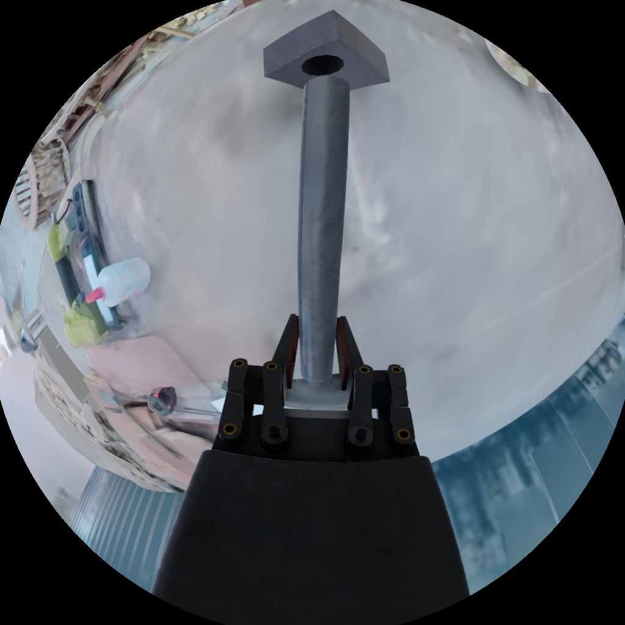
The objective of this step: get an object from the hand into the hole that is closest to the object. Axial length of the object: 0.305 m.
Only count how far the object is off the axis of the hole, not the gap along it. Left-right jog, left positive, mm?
1.7 mm

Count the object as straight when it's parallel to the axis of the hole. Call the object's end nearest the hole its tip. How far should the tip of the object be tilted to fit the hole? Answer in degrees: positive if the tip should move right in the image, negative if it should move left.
-5°

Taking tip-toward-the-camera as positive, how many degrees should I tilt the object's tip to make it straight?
5 degrees

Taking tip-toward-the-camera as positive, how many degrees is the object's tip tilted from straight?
-5 degrees

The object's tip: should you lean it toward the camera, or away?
toward

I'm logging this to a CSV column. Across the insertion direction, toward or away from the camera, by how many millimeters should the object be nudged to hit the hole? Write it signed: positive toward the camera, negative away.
-19.1
